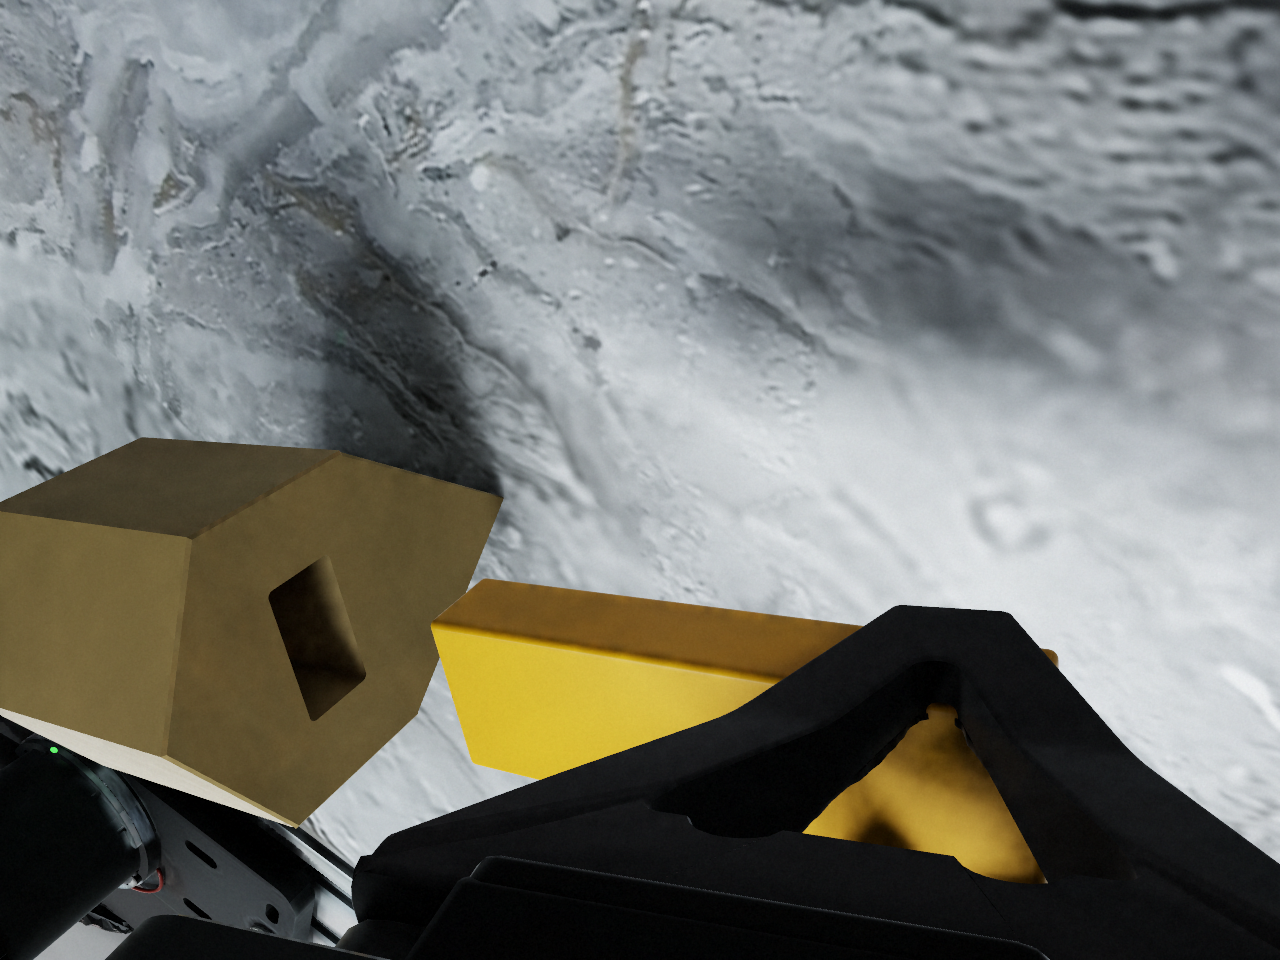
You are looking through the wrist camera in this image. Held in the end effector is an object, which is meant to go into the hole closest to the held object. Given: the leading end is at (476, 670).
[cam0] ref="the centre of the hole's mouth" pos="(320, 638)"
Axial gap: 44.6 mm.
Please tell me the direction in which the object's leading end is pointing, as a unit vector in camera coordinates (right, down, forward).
[-0.86, -0.05, 0.51]
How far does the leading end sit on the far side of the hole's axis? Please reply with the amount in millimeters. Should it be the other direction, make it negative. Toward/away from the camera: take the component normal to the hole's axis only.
-8.8
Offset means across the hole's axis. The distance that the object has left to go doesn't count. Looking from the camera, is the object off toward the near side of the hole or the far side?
Near side
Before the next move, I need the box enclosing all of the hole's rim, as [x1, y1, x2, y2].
[266, 552, 367, 723]
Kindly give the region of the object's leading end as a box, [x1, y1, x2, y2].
[425, 574, 520, 766]
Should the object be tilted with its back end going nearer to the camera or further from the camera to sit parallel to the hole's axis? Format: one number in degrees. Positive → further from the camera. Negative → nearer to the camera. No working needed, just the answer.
1
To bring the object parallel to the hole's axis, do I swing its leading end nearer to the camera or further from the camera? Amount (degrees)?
Nearer, 1°
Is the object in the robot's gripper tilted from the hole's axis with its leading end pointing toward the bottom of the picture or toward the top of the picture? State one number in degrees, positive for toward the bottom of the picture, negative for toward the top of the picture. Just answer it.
0
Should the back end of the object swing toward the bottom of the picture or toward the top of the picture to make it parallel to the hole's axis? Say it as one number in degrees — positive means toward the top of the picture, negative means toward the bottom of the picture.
0
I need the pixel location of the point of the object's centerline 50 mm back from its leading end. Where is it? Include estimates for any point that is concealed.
(756, 721)
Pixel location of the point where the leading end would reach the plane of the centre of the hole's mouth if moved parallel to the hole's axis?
(285, 633)
